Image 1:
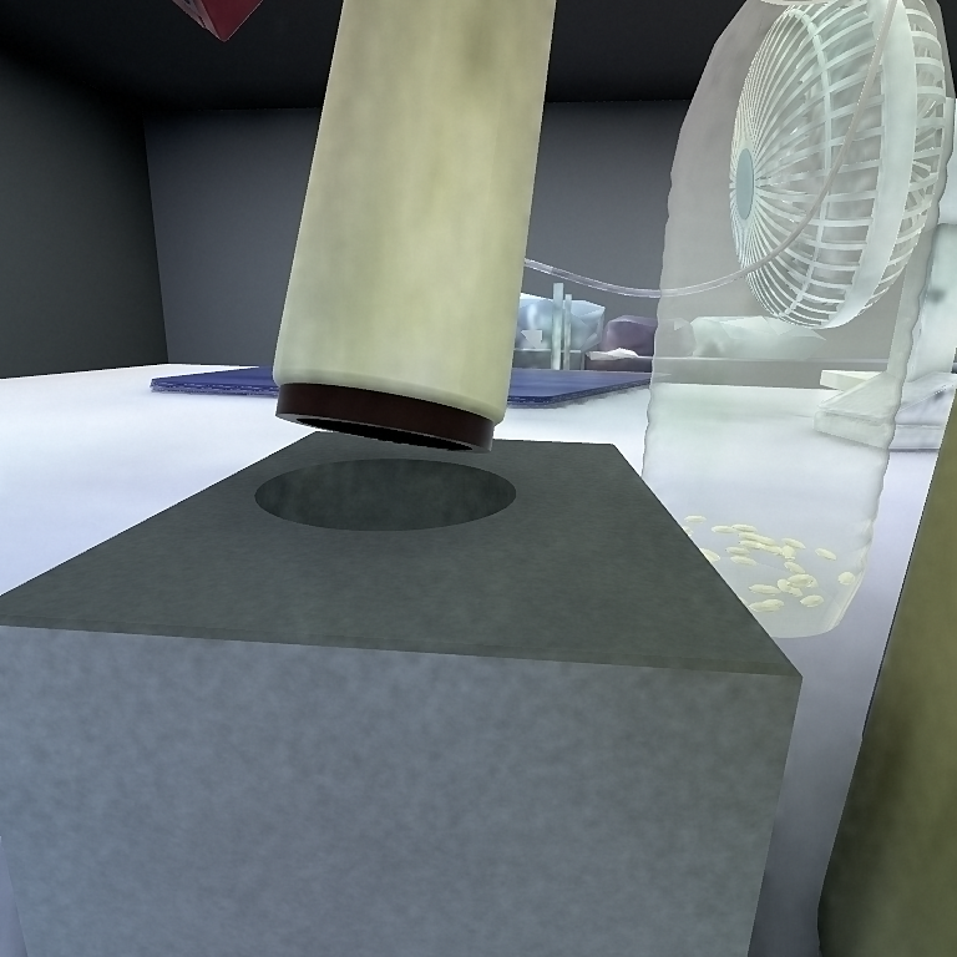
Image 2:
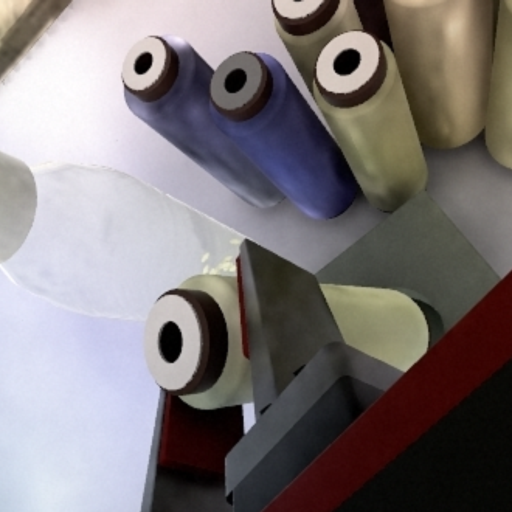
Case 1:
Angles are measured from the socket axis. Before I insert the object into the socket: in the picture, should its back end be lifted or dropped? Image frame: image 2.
Lifted

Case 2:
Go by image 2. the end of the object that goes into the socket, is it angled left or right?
right

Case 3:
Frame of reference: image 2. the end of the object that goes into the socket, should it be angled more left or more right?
left

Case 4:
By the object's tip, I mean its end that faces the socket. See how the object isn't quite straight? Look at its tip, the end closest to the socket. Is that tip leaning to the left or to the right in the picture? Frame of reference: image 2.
Right
